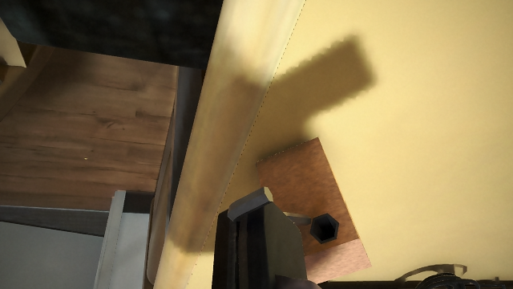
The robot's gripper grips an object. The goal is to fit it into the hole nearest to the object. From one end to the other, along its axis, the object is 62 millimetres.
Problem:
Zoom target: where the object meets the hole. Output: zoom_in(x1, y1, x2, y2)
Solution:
zoom_in(260, 160, 370, 270)
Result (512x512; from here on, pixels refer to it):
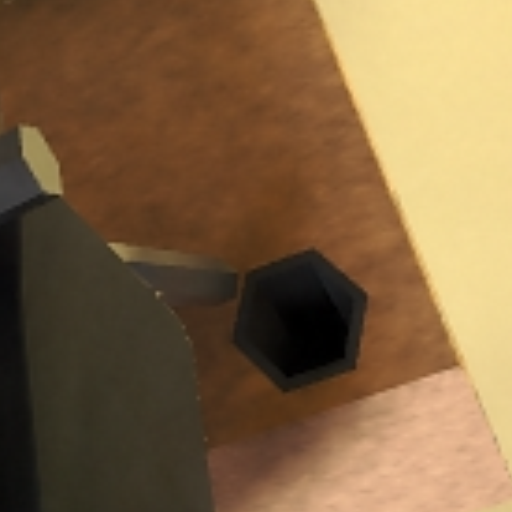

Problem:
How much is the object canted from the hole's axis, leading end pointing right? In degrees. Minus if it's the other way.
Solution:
6

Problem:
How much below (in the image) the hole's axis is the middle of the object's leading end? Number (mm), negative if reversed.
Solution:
-4.0

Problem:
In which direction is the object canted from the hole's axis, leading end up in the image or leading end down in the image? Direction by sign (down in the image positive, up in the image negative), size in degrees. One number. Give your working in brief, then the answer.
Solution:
Leading end at x=217, y=282
10 mm back along its center line: x=178, y=278
If it were straight, that would be at x=183, y=231
The difference has a component of 40.7 px down in the image
At about 10.81 px/mm, that's 40.7 / 10.81 = 3.8 mm
Its back end leans asin(3.8 / 10) = 22° that way, so its leading end points up in the image
Final answer: -22

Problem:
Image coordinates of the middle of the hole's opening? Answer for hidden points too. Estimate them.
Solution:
x=299, y=318

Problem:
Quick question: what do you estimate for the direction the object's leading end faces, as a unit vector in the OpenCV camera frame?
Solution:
[0.46, 0.23, 0.86]

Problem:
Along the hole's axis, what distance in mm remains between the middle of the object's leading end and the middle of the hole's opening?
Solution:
1.6 mm

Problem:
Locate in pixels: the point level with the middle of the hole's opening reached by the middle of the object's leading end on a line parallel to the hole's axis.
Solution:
x=222, y=290
